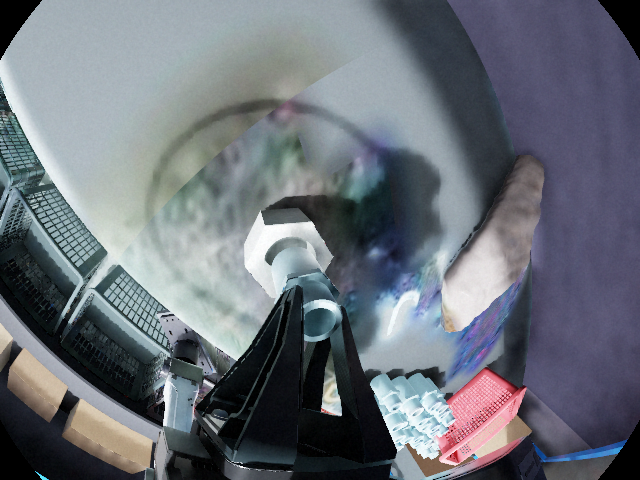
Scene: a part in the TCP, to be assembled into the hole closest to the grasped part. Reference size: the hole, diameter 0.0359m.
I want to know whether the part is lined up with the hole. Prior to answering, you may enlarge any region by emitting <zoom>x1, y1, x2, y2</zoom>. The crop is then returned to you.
<zoom>230, 210, 370, 350</zoom>
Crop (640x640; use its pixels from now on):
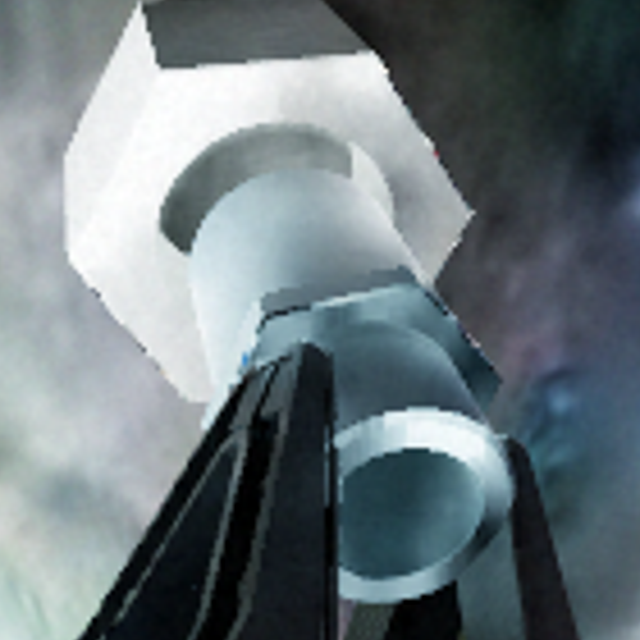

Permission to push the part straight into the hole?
No. Move the part 4.7 mm to the near side. Then push it straight in.
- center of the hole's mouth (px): [276, 237]
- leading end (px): [293, 265]
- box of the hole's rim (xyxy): [155, 121, 394, 344]
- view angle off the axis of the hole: 26 deg
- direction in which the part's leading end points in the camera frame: [-0.27, -0.33, 0.90]
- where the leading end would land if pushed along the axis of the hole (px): [292, 262]
